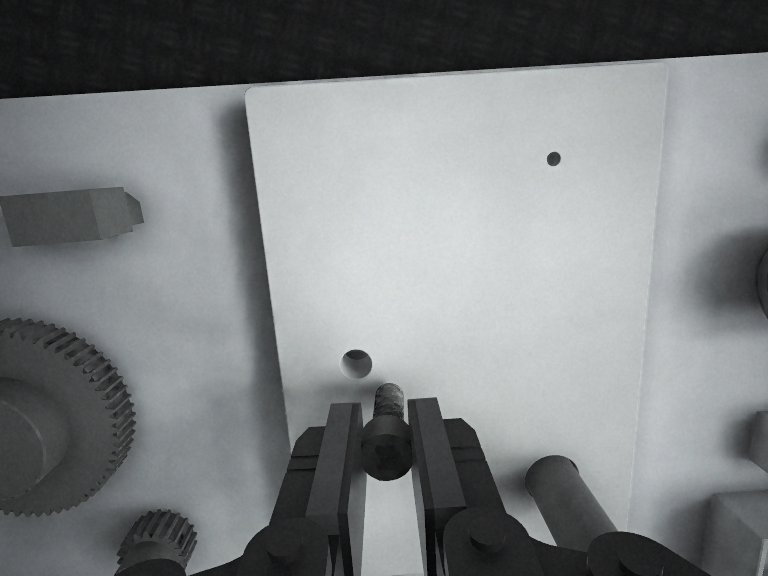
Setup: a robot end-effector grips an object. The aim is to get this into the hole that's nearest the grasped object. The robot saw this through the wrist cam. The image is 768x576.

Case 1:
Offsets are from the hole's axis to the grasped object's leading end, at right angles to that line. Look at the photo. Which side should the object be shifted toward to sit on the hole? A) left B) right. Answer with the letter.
A
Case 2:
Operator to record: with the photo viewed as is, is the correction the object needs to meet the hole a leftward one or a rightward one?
Leftward
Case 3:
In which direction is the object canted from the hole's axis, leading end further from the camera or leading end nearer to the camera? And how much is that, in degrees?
1° nearer
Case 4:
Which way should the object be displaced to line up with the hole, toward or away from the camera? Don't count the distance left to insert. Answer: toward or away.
toward
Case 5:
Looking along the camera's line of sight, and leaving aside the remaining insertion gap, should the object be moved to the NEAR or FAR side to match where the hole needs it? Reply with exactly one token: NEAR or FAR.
NEAR
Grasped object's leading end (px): (389, 395)
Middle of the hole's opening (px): (356, 364)
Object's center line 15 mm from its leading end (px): (387, 425)
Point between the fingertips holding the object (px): (386, 453)
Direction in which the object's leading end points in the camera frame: [0.04, -0.27, 0.96]
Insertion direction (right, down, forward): [-0.03, -0.25, 0.97]
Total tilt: 4°
